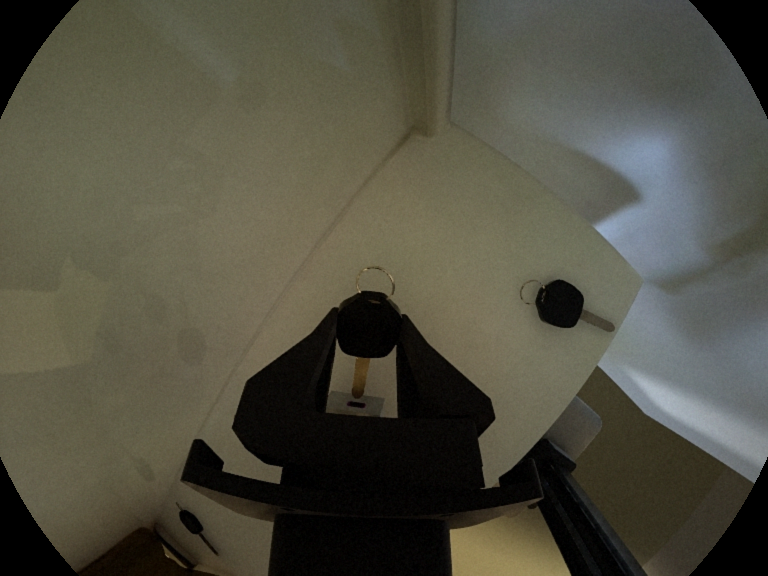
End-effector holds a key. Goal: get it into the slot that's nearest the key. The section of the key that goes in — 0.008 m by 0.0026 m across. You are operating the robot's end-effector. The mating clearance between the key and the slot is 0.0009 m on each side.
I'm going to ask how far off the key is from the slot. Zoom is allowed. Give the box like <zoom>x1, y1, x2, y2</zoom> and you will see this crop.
<zoom>310, 330, 410, 430</zoom>
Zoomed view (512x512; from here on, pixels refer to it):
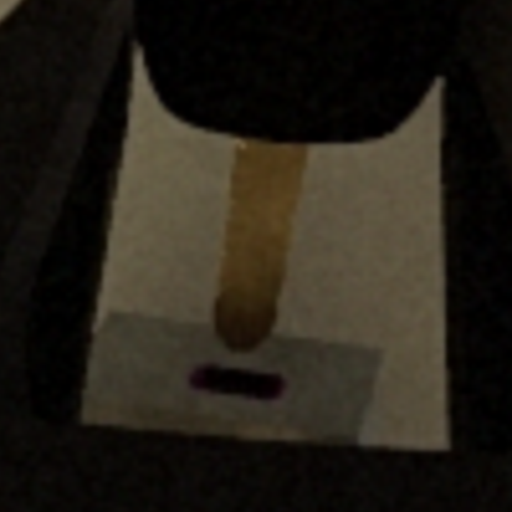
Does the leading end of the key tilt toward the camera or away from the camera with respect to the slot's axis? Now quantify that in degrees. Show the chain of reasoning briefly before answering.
If it were straight, the key would be seen about 52° from end-on
It's seen about 40° from end-on
Its back end leans 52 - 40 = 12° toward the camera, so its leading end points away from the camera
Final answer: away, 12°
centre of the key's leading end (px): (239, 347)
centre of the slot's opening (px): (236, 382)
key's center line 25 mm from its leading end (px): (261, 209)
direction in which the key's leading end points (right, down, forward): [-0.16, 0.87, 0.46]
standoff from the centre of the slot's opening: 3.9 mm
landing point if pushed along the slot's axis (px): (240, 371)
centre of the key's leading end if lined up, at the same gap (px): (235, 358)
